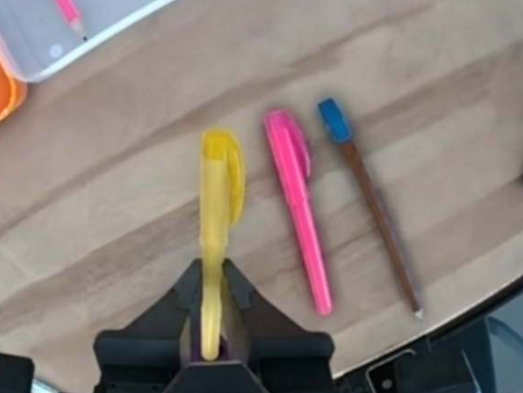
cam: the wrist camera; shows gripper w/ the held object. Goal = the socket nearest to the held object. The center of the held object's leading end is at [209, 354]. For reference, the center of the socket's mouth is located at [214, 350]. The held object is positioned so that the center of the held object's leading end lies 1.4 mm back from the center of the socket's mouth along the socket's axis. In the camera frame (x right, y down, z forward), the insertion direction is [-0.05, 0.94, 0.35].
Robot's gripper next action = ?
Tilt the held object's tail end 12 deg away from the camera, pivoting on its leading end. Move the held object 2 mm right and 6 mm away from the camera. Then slide it straight in.
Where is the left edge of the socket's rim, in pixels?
[202, 349]
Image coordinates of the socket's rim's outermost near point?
[213, 357]
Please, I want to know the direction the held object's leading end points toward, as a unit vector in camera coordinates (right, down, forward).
[-0.02, 0.84, 0.54]
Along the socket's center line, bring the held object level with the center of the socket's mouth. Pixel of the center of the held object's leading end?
[209, 356]
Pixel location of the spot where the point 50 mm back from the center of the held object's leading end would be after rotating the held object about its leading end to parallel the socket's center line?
[214, 282]
